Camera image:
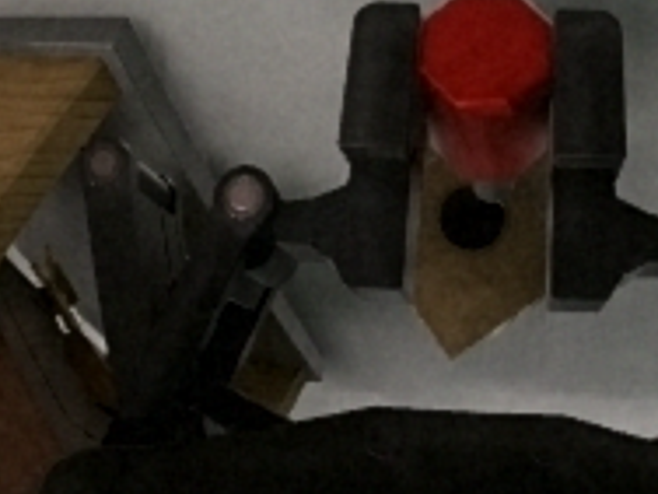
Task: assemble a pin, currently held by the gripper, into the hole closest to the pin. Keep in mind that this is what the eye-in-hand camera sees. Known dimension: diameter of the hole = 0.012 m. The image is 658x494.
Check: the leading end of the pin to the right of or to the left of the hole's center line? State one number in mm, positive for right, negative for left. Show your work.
Leading end at (493, 185), hole at (471, 217)
Gap along the axis ≈ 12.0 mm
Pushed straight in, it lands at (499, 194)
Its miss has a component of 28.0 px right
Scale that way ≈ 5.41 px/mm
Offset = 28.0 / 5.41 = 5.2 mm
Final answer: +5.2
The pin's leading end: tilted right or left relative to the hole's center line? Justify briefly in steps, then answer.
Leading end at (493, 185)
50 mm back along its center line: (486, 62)
If it were straight, that would be at (451, 127)
The difference has a component of 33.5 px right
At about 8.5 px/mm, that's 33.5 / 8.5 = 3.9 mm
Its rear end leans asin(3.9 / 50) = 4° that way, so its leading end points left
Final answer: Left
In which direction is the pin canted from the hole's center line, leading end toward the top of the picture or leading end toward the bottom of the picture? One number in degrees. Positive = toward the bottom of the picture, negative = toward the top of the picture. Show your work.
Leading end at (493, 185)
50 mm back along its center line: (486, 62)
If it were straight, that would be at (451, 127)
The difference has a component of 66.9 px toward the top of the picture
At about 8.34 px/mm, that's 66.9 / 8.34 = 8.0 mm
Its rear end leans asin(8.0 / 50) = 9° that way, so its leading end points toward the bottom of the picture
Final answer: +9
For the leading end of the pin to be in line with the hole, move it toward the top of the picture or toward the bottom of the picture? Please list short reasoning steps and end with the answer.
Leading end at (493, 185), hole at (471, 217)
Gap along the axis ≈ 12.0 mm
Pushed straight in, it lands at (499, 194)
Its miss has a component of 23.3 px toward the top of the picture
Scale that way ≈ 5.38 px/mm
Offset = 23.3 / 5.38 = 4.3 mm
Final answer: Down
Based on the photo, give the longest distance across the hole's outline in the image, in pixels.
65 px
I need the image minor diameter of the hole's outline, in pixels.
64 px
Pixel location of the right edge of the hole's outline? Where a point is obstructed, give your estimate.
(504, 217)
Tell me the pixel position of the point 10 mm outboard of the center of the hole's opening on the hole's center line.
(464, 212)
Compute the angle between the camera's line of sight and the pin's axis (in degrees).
17°
